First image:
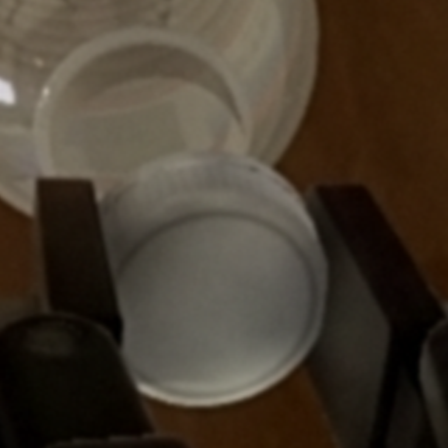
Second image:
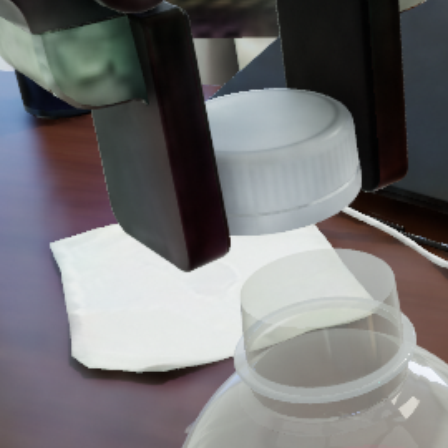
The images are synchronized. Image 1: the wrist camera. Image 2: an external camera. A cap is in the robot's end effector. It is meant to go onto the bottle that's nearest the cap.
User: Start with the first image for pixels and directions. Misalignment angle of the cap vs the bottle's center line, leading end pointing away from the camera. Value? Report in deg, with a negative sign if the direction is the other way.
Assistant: 1.2

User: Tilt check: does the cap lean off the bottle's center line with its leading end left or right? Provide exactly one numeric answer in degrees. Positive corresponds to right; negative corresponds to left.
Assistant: -0.8

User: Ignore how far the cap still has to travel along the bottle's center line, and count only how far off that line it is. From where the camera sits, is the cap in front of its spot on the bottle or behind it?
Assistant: behind
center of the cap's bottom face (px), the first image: (197, 259)
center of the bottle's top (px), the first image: (153, 165)
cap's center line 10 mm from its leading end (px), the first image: (209, 300)
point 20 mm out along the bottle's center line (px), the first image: (171, 239)
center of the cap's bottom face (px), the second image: (267, 191)
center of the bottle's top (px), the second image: (317, 285)
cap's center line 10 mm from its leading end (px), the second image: (259, 130)
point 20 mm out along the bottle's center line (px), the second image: (302, 170)
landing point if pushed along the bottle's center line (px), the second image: (281, 285)
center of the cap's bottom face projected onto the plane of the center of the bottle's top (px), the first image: (180, 197)
